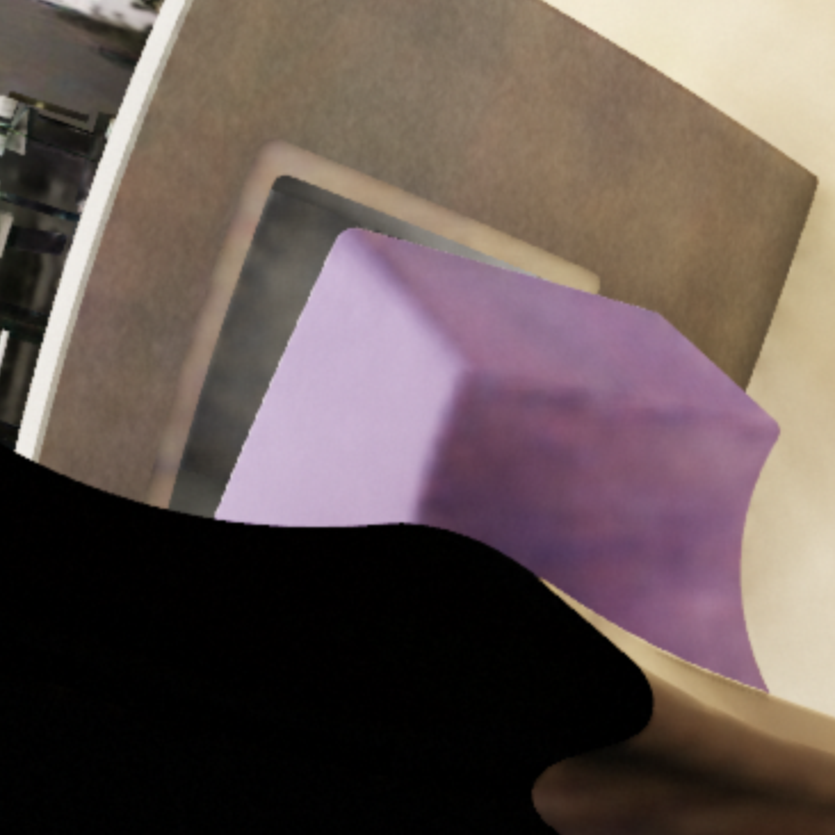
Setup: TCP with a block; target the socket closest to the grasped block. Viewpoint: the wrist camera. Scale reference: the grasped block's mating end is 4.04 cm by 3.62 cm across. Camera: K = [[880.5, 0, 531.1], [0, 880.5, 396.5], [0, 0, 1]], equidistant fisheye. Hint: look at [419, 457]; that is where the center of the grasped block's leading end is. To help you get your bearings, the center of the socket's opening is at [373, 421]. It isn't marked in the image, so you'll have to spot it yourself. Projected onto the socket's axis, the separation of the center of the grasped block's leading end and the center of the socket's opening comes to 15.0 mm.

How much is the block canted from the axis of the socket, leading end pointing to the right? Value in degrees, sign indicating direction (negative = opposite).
-4
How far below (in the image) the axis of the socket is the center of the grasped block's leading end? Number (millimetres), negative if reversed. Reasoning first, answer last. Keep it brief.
Leading end at [419, 457], socket at [373, 421]
Gap along the axis ≈ 15.0 mm
Pushed straight in, it lands at [363, 412]
Its miss has a component of 10.2 px toward the top of the picture
Scale that way ≈ 9.06 px/mm
Offset = 10.2 / 9.06 = 1.1 mm
Final answer: -1.1
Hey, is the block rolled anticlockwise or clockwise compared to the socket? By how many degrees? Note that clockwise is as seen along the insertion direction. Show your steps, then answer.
Across its leading end, its midline runs from [337, 607] to [526, 268]
Matched to the socket, that would run from [326, 607] to [536, 271]
So it's rolled about 4° anticlockwise
Final answer: anticlockwise, 4°
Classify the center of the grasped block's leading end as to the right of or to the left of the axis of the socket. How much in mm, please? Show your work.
Leading end at [419, 457], socket at [373, 421]
Gap along the axis ≈ 15.0 mm
Pushed straight in, it lands at [363, 412]
Its miss has a component of 9.5 px to the left
Scale that way ≈ 9.0 px/mm
Offset = 9.5 / 9.0 = 1.1 mm
Final answer: left, 1.1 mm
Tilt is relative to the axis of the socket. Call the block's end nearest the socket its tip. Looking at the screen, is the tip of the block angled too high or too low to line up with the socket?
Too high
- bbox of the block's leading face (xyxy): [172, 217, 659, 612]
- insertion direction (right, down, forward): [-0.50, -0.25, 0.83]
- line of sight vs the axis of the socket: 26°
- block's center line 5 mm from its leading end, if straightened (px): [442, 475]
